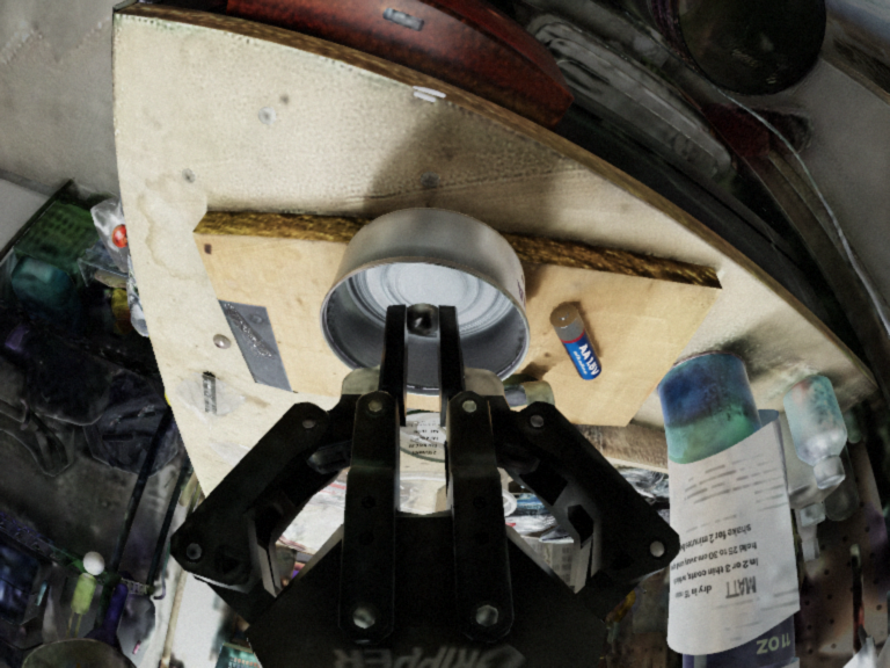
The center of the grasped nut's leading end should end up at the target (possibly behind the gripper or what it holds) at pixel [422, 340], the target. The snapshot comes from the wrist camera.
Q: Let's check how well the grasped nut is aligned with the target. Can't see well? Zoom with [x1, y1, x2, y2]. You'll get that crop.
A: [200, 0, 720, 520]
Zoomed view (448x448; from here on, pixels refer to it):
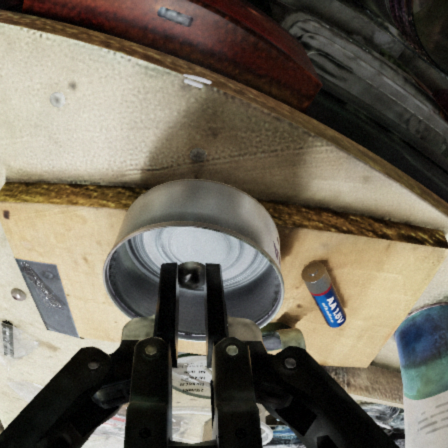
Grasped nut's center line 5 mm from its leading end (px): (191, 282)
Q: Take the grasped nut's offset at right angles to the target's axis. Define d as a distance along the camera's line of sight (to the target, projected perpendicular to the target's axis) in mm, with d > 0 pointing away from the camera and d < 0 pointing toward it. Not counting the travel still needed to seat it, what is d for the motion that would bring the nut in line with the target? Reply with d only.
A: 20.8
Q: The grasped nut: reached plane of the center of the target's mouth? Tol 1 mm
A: No
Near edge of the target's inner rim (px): (202, 228)
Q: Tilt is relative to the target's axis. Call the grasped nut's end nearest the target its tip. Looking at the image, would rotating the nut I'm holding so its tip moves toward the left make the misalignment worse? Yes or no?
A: Yes
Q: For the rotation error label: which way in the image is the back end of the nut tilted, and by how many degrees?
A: Right, 6°
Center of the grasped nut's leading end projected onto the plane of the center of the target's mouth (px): (193, 263)
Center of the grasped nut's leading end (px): (191, 273)
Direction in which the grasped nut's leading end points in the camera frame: [-0.03, -0.77, 0.64]
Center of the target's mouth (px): (191, 293)
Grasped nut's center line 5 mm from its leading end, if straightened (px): (190, 282)
